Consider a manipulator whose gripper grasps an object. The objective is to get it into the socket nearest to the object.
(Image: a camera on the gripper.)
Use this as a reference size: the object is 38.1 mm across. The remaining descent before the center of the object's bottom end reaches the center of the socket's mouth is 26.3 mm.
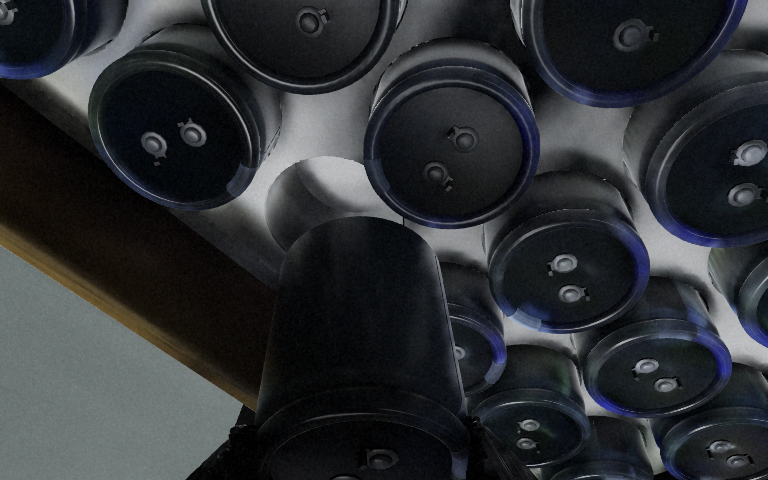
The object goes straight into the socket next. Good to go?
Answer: Not yet. Tilt the object's back end 8° left, pivoting on its leading end. Shift the object 11 mm left and 4 mm away from the camera. Then guide it straight in.
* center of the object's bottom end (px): (361, 278)
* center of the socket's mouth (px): (333, 219)
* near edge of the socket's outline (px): (348, 159)
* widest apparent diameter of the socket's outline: 140 px
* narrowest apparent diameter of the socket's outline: 113 px
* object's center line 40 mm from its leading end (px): (362, 424)
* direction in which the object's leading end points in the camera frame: [-0.04, -0.61, 0.79]
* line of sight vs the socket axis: 36°
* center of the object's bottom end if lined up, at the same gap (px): (314, 279)
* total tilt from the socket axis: 8°
